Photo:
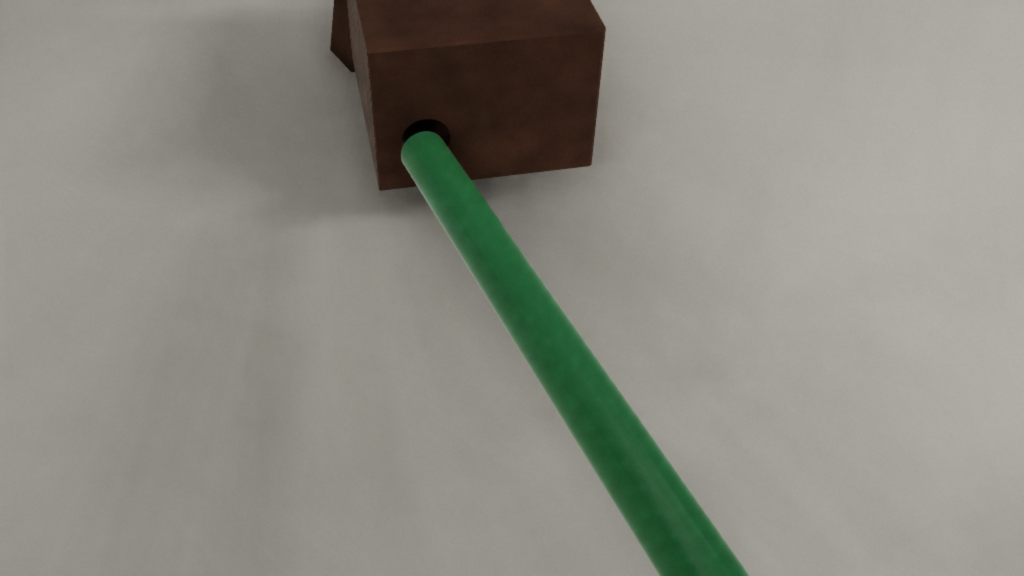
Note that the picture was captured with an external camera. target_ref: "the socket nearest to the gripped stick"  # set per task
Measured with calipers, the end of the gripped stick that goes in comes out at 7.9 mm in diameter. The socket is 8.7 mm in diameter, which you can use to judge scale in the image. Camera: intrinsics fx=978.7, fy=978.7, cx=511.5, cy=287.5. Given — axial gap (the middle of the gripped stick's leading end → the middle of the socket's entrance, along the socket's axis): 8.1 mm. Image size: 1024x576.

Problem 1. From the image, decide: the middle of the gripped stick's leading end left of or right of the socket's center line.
left
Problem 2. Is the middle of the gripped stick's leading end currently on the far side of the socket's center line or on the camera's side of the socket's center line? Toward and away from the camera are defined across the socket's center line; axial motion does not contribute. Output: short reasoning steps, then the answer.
Leading end at (422, 151), socket at (426, 139)
Gap along the axis ≈ 8.1 mm
Pushed straight in, it lands at (415, 124)
Its miss has a component of 17.1 px towards the camera
Scale that way ≈ 4.67 px/mm
Offset = 17.1 / 4.67 = 3.7 mm
So: camera's side
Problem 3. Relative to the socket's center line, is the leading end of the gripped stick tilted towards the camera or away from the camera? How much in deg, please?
4° away
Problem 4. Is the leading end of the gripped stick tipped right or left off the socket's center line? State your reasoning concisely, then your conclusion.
Leading end at (422, 151)
50 mm back along its center line: (545, 334)
If it were straight, that would be at (481, 373)
The difference has a component of 71.2 px right
At about 7.53 px/mm, that's 71.2 / 7.53 = 9.5 mm
Its back end leans asin(9.5 / 50) = 11° that way, so its leading end points left
So: left
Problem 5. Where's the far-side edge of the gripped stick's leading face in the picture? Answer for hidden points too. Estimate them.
(428, 170)
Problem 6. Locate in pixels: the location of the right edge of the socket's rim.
(450, 133)
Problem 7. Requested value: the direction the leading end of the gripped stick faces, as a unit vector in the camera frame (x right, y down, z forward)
[-0.39, -0.58, 0.71]
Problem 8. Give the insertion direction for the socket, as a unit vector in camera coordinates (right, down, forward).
[-0.22, -0.69, 0.69]
